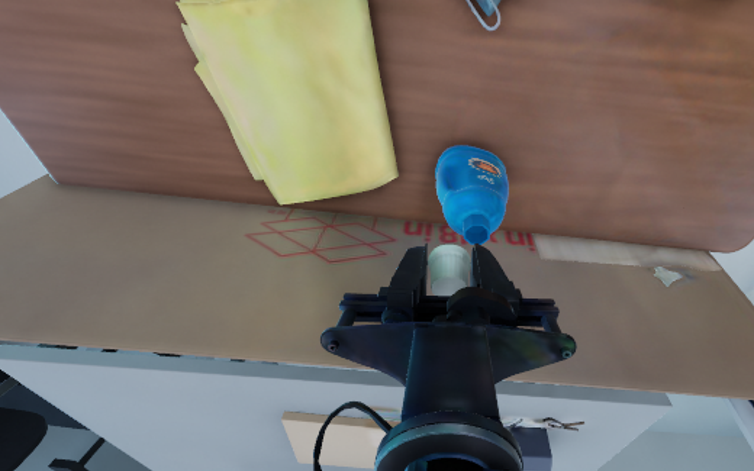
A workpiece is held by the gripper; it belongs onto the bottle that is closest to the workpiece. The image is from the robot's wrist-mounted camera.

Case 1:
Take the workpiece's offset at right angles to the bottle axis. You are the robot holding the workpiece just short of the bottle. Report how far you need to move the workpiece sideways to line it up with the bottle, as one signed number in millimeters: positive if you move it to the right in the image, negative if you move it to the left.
+19.0 mm
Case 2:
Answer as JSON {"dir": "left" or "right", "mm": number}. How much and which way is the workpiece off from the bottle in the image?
{"dir": "left", "mm": 19.0}
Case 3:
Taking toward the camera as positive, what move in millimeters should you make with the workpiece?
-9.8 mm
